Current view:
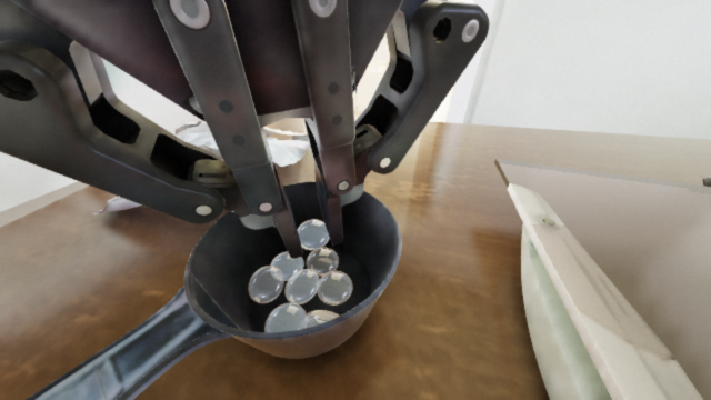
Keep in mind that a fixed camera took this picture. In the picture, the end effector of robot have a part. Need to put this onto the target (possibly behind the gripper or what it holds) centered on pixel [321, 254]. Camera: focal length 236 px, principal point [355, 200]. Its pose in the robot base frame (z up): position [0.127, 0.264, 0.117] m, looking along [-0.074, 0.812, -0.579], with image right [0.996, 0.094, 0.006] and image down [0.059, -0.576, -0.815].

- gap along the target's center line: 10.6 mm

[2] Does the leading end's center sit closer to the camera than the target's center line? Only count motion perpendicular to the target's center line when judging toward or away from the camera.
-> no
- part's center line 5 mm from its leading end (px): [312, 232]

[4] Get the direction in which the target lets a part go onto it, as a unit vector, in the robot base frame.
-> [0.00, 0.00, -1.00]

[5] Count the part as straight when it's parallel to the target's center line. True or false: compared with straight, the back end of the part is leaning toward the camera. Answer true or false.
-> true

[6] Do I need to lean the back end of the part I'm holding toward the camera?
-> No.

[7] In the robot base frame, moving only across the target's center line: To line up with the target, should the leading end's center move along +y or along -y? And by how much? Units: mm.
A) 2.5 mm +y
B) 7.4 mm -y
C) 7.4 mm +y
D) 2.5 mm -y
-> D
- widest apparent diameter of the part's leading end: 33 px
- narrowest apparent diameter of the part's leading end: 26 px

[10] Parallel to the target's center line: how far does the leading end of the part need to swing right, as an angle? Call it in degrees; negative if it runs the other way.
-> -4

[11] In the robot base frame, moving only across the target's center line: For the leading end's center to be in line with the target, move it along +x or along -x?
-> +x
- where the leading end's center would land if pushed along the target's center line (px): [315, 251]
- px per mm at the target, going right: 1.8
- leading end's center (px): [313, 237]
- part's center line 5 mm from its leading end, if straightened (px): [313, 231]

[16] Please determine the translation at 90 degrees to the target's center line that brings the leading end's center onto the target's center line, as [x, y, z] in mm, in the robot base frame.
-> [4.2, -2.5, 0.0]
